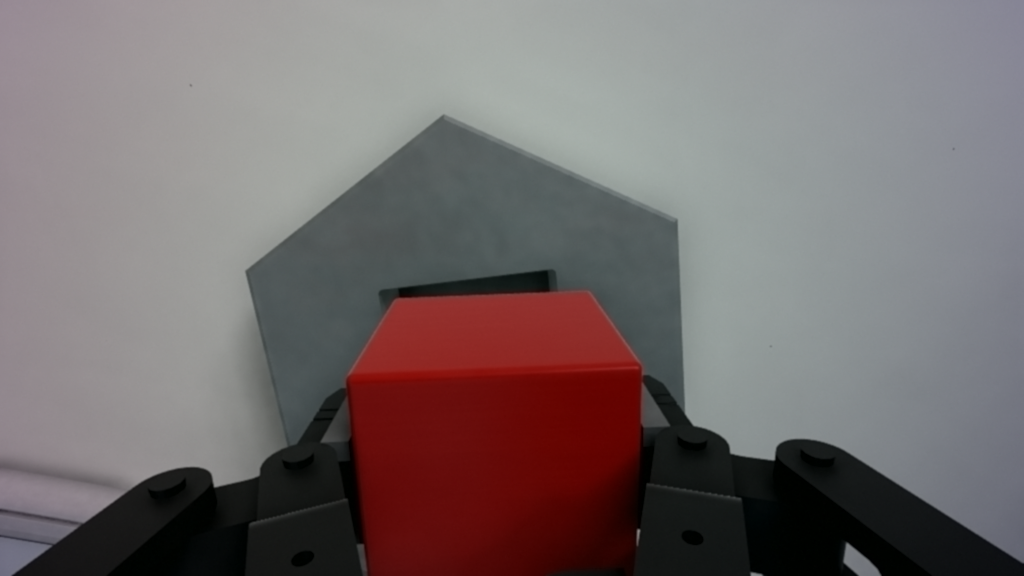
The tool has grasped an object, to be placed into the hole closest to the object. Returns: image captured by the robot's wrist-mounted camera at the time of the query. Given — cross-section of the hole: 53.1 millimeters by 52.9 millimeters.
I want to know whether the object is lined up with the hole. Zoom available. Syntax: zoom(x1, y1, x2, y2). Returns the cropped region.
zoom(290, 140, 720, 570)
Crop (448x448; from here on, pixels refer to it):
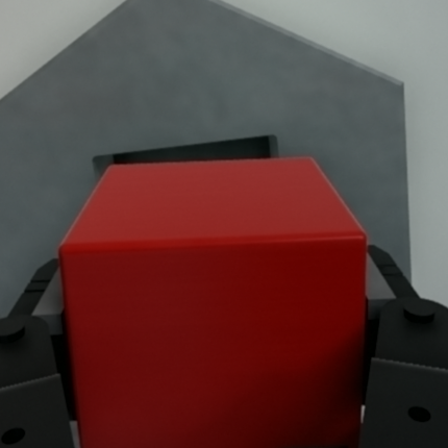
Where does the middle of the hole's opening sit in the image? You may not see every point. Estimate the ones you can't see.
(196, 231)
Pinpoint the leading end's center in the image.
(214, 254)
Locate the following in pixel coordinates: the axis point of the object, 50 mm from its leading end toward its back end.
(219, 377)
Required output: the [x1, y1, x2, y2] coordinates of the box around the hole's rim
[91, 134, 292, 322]
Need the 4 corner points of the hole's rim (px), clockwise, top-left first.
(91, 156), (276, 134), (292, 300), (121, 322)
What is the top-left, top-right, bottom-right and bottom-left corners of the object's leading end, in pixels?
(107, 164), (313, 156), (312, 337), (123, 346)
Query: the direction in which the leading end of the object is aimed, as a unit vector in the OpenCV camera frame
[-0.04, -0.25, 0.97]
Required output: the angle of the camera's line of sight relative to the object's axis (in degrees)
24°
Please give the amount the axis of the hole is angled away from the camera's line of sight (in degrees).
22°
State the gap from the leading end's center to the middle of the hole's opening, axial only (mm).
24 mm
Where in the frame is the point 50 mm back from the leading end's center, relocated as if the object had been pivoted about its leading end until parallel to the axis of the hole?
(218, 377)
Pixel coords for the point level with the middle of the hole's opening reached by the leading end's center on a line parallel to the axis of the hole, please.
(214, 220)
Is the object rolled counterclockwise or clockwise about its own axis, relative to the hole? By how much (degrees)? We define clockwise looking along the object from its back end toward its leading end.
Clockwise, 5°
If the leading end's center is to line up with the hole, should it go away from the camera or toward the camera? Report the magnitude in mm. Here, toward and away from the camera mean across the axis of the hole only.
Away, 4 mm
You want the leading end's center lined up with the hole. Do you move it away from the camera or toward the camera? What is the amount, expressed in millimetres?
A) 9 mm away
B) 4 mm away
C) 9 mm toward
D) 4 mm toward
B
